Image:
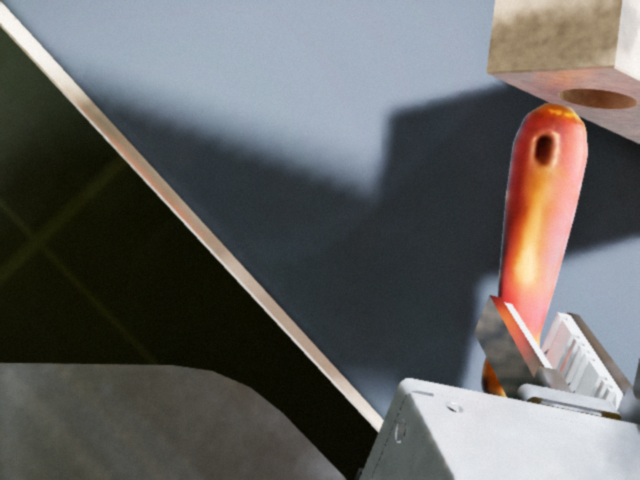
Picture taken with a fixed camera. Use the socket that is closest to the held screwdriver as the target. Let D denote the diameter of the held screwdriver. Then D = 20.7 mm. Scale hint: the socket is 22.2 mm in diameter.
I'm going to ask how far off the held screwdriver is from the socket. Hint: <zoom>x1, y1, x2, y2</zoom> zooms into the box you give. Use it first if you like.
<zoom>320, 0, 640, 320</zoom>
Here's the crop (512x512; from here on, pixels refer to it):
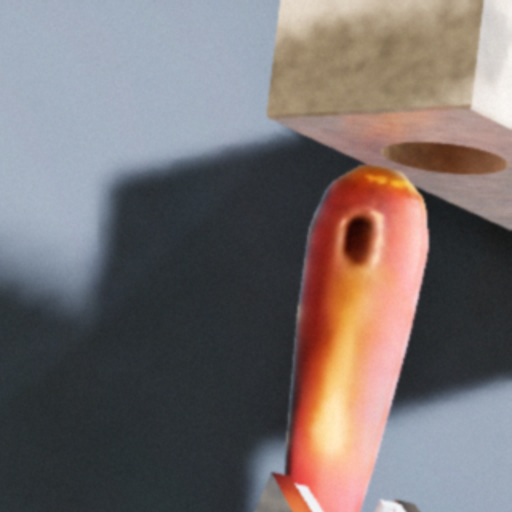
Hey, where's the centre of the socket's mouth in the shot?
(444, 158)
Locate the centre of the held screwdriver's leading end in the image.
(380, 169)
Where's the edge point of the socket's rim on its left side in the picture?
(380, 151)
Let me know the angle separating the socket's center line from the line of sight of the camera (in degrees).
77°
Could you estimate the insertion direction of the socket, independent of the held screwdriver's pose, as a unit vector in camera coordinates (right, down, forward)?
[0.13, -0.98, 0.16]
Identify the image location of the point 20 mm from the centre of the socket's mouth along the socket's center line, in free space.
(431, 270)
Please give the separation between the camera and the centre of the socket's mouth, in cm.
67.3 cm
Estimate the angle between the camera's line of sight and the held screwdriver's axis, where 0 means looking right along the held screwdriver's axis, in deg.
82°
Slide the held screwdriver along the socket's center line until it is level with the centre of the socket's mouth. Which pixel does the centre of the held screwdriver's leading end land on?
(384, 141)
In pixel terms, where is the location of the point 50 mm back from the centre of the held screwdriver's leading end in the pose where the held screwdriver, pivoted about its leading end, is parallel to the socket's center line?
(346, 454)
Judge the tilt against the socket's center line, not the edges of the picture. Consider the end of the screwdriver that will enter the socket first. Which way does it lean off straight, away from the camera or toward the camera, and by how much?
Toward the camera, 5°
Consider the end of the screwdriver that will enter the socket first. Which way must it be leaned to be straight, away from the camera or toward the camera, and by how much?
Away from the camera, 5°
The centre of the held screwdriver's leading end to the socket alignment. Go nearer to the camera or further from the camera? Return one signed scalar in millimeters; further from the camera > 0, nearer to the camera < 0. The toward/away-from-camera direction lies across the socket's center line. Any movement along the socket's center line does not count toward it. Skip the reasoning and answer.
7.6
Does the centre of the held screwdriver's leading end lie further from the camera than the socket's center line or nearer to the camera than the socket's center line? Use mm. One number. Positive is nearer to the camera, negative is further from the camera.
7.6
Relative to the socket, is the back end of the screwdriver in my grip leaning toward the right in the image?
No
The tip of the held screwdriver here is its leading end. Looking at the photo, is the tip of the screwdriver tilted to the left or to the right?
To the right.
